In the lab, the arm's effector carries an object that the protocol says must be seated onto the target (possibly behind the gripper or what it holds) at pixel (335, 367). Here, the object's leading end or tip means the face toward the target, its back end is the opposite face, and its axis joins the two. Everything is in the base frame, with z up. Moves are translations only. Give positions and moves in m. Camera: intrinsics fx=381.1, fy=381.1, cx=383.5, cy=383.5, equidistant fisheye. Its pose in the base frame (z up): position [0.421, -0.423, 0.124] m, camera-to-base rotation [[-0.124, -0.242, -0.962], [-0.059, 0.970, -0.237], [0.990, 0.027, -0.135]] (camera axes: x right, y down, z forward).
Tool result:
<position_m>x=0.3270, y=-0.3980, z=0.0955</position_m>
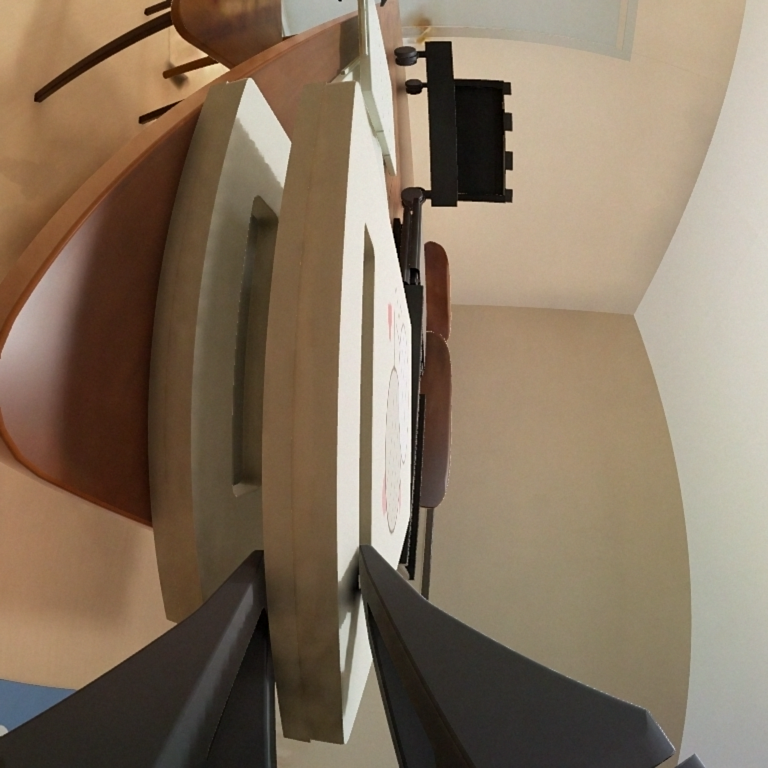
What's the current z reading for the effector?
0.0955
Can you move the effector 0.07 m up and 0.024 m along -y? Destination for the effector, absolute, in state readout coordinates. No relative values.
x=0.3270, y=-0.4220, z=0.1655
